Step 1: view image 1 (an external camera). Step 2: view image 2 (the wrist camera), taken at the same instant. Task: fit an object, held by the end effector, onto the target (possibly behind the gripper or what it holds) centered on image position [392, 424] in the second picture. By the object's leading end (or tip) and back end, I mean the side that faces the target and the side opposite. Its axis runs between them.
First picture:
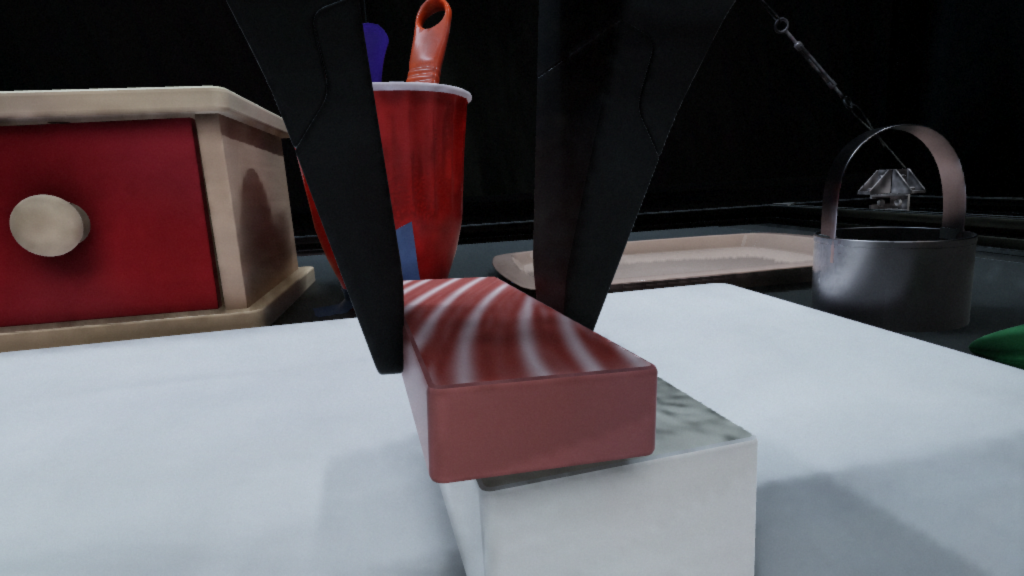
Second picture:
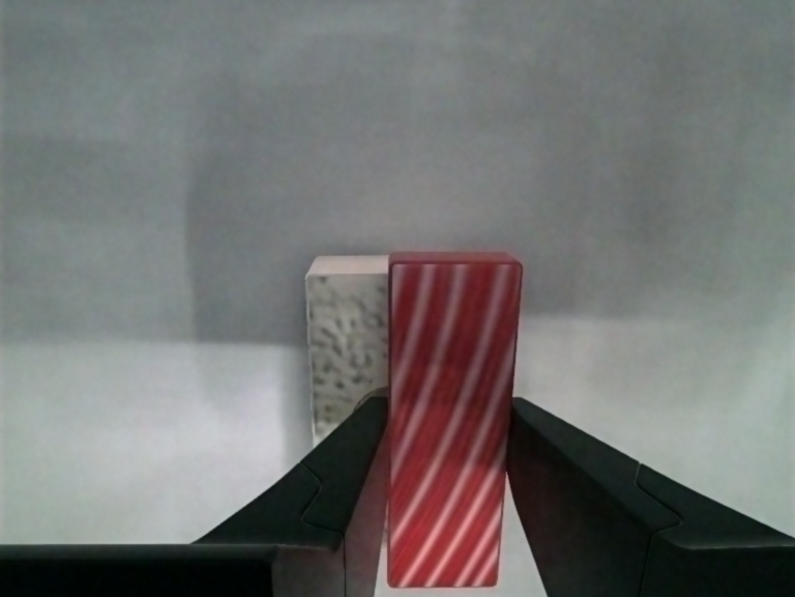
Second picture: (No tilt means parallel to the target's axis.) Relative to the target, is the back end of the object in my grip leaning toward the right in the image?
No

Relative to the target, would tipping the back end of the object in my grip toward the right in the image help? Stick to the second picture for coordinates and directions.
Yes

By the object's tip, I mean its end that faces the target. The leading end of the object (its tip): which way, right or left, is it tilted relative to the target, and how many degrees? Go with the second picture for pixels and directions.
Right, 3.1°

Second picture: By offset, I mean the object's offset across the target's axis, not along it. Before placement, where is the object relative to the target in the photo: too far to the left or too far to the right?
It's too far to the right.
